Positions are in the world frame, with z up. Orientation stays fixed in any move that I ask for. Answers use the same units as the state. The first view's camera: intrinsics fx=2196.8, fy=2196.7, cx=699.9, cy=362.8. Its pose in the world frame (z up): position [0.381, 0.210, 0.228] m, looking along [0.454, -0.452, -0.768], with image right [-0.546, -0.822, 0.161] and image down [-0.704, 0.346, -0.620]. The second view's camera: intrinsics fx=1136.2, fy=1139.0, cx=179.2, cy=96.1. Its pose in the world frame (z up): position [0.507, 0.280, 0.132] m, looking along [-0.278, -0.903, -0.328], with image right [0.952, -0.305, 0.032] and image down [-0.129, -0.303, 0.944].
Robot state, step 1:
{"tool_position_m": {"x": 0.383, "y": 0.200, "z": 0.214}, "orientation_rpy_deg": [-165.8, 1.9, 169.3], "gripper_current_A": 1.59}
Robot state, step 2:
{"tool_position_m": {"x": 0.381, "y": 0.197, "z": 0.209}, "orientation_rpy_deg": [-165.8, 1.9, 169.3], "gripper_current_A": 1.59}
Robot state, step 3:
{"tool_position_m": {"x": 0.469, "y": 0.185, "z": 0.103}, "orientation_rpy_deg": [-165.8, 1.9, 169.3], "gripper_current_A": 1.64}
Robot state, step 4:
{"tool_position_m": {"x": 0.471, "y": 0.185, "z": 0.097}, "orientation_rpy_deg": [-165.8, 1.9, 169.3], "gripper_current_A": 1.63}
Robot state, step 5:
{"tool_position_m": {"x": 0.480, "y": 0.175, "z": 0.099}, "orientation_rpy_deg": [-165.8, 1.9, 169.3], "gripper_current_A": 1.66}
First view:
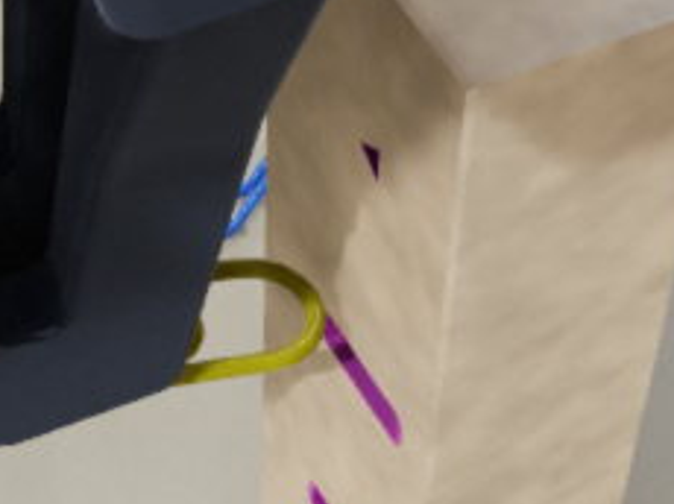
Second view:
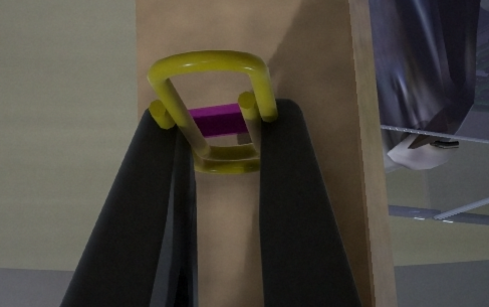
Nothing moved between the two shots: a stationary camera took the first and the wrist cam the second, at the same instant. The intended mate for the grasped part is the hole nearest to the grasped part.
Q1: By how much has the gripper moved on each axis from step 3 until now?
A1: {"x": 0.011, "y": -0.010, "z": -0.004}
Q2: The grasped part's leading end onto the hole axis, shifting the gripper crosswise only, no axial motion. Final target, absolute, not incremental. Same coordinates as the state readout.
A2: {"x": 0.477, "y": 0.175, "z": 0.092}
